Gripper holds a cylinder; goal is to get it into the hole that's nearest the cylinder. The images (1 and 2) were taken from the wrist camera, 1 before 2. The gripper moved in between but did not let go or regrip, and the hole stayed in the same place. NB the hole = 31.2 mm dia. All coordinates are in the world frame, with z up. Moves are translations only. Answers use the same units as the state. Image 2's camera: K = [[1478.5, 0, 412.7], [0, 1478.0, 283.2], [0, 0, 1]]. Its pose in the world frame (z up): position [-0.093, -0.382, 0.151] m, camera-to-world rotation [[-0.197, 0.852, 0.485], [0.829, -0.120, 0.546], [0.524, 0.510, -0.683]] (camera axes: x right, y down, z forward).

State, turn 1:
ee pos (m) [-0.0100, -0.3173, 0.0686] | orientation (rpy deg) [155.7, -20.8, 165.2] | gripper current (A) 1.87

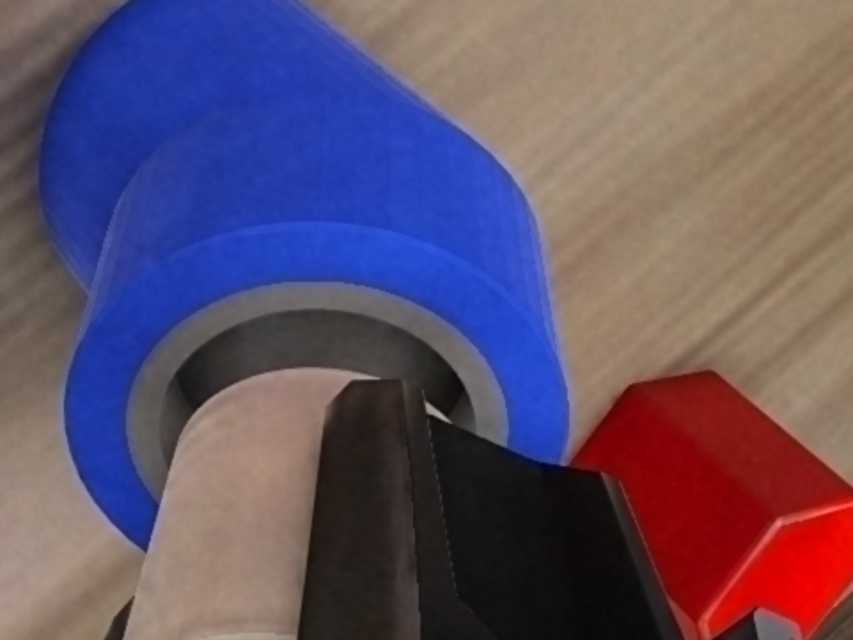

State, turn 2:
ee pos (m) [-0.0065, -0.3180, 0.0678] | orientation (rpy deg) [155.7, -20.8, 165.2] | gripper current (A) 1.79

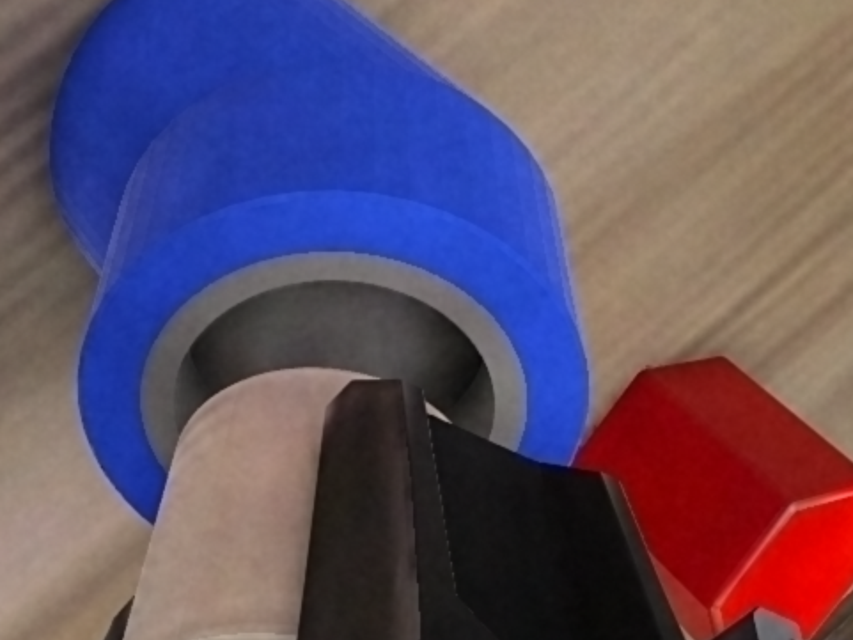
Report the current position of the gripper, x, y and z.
[-0.0065, -0.3180, 0.0678]
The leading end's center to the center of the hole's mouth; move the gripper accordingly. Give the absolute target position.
[-0.0091, -0.3143, 0.0616]
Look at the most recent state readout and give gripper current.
1.79 A
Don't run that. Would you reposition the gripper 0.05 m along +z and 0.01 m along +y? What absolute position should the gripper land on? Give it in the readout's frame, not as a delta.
[-0.0065, -0.3080, 0.1178]
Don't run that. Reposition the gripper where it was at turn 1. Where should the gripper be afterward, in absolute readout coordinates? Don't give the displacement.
[-0.0100, -0.3173, 0.0686]
